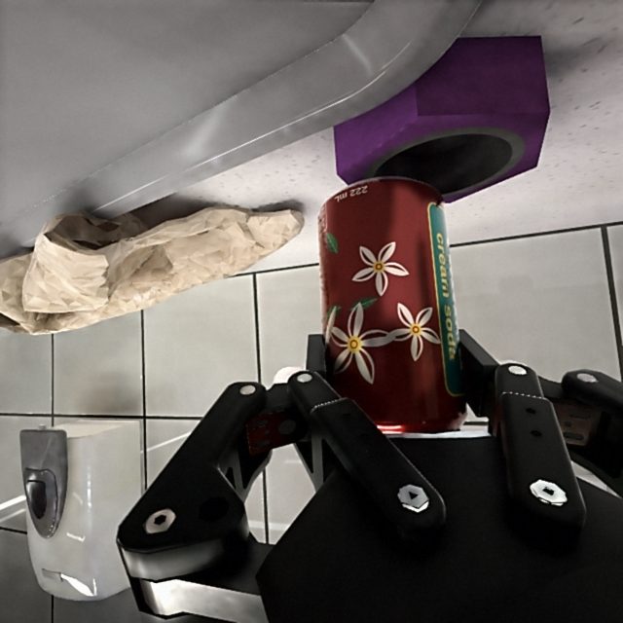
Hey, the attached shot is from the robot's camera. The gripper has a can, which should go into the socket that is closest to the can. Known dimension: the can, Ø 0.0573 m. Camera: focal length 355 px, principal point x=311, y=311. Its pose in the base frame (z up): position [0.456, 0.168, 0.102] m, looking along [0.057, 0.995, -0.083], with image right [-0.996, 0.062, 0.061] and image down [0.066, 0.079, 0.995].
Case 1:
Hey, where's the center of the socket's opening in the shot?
x=438, y=171
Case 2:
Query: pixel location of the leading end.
x=378, y=203
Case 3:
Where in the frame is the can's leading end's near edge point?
x=371, y=175
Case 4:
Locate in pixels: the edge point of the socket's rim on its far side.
x=435, y=195
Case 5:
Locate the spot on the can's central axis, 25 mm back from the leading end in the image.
x=381, y=254
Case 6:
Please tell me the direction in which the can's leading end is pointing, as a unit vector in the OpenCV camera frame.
[-0.03, -0.98, 0.20]
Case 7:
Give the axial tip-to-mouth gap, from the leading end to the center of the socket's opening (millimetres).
10.7
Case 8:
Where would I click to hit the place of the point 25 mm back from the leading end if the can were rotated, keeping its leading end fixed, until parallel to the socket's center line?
x=382, y=255
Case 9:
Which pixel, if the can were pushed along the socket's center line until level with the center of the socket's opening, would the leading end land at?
x=376, y=181
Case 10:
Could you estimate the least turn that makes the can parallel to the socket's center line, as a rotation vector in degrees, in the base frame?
[-7, -1, 0]
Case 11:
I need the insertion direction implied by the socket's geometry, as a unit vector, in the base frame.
[0.00, 0.00, -1.00]
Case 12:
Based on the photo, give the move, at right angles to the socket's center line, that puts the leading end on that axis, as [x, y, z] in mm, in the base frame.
[-27.4, -4.4, 0.0]
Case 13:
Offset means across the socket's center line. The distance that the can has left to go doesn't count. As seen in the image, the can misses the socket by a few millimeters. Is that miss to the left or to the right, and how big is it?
To the left, 27.7 mm
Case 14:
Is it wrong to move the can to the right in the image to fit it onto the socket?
No
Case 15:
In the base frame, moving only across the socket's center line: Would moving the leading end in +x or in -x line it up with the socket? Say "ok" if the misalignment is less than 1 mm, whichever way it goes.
-x
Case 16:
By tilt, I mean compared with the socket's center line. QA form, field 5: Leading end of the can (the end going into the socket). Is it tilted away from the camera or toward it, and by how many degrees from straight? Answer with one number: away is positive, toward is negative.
7°
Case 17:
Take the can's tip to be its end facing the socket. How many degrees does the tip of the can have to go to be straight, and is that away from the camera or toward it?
7°, toward the camera
